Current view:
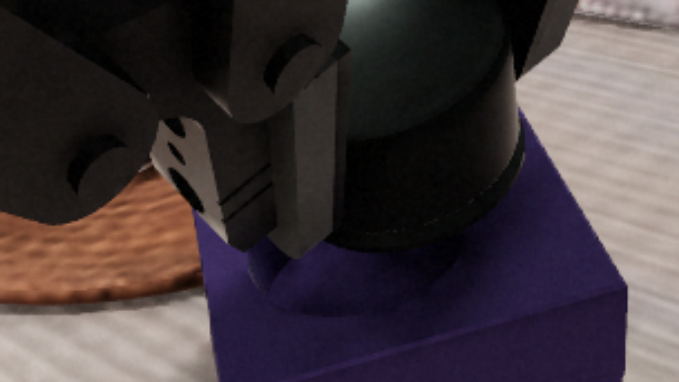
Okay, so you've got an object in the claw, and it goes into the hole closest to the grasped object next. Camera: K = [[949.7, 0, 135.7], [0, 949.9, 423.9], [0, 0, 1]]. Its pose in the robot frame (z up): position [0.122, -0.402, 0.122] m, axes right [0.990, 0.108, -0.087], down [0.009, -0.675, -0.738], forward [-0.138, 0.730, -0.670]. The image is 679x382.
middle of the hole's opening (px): [354, 235]
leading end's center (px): [402, 164]
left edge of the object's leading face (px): [291, 197]
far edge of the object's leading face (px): [385, 92]
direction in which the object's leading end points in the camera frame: [0.38, 0.52, 0.76]
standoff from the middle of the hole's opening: 8.4 mm
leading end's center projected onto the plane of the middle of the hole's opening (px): [411, 213]
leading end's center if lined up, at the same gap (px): [343, 188]
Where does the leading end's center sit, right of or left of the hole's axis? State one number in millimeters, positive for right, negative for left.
+7.9
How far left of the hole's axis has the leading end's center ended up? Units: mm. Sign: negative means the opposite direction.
-7.9
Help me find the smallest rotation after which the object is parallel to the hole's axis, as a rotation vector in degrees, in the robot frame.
[-5, 2, -1]
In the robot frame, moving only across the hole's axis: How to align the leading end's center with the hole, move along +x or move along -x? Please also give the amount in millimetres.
7.5 mm -x
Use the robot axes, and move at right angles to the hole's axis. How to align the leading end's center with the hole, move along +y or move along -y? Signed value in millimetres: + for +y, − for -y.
-1.7
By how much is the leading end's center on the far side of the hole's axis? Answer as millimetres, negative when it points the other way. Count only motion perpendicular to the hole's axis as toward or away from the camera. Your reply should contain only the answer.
+1.5
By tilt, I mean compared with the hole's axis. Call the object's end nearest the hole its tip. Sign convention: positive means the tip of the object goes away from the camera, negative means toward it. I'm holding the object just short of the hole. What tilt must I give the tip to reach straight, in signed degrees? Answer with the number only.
-5.3
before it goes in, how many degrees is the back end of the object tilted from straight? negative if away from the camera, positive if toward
+5.3°
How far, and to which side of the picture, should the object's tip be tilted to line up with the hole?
2.1° to the left
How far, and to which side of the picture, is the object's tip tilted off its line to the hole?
2.1° to the right
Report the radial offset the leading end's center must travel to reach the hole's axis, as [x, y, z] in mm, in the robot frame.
[-7.5, -1.7, -2.2]
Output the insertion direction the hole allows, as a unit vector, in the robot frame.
[0.25, 0.16, -0.96]
